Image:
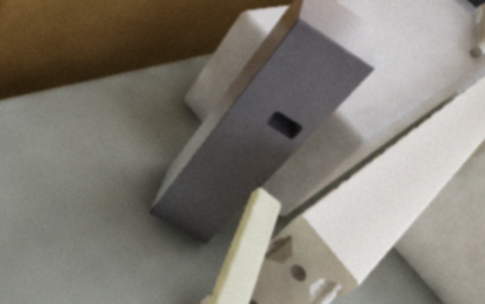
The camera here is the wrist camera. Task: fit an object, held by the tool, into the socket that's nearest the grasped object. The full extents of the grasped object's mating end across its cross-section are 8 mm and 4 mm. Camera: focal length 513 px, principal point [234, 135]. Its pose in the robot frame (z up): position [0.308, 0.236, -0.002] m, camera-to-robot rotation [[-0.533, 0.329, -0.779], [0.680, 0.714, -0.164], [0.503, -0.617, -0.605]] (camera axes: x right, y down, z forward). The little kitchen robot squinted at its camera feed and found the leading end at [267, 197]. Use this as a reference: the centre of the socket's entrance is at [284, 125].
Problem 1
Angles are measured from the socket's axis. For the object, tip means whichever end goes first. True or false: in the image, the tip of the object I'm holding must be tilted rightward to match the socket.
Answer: False

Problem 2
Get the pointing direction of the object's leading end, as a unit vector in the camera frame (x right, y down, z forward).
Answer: [0.30, -0.61, 0.73]

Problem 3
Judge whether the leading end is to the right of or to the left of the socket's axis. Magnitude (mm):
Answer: left, 0.7 mm

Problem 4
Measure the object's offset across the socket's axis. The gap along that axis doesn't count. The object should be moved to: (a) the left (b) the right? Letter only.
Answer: b

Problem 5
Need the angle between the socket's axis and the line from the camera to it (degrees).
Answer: 37°

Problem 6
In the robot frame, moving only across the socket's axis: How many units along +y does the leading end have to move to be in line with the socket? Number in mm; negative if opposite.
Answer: 0.2

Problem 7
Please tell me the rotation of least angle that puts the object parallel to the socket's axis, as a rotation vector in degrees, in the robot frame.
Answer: [2, -5, 4]

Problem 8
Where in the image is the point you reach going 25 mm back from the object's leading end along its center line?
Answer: [239, 274]

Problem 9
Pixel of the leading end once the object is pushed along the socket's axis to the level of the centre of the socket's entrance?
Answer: [281, 127]

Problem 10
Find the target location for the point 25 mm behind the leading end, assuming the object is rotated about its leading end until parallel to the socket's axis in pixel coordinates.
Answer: [250, 274]

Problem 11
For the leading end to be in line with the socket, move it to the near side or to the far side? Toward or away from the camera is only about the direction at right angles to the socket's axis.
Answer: near side

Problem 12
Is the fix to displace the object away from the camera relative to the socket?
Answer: No

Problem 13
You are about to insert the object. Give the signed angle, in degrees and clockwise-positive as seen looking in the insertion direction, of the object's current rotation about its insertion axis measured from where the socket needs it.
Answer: +7°

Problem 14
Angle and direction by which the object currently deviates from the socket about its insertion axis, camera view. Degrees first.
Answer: 7° clockwise

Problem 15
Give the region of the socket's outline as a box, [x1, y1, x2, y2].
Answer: [265, 110, 304, 140]

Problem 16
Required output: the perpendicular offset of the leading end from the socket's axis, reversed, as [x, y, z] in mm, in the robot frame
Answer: [-0.1, 0.2, 1.1]

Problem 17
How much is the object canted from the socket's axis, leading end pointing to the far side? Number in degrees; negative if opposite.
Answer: -3

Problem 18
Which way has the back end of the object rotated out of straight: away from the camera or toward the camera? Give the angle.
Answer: Away from the camera, 3°

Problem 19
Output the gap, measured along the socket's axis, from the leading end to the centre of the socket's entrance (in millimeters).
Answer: 31.5 mm

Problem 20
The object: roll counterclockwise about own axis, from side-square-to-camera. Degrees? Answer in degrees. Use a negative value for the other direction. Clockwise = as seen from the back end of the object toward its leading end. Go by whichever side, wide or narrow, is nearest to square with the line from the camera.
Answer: -26

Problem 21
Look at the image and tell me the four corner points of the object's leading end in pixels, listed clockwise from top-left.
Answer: [251, 191], [260, 185], [283, 203], [273, 209]
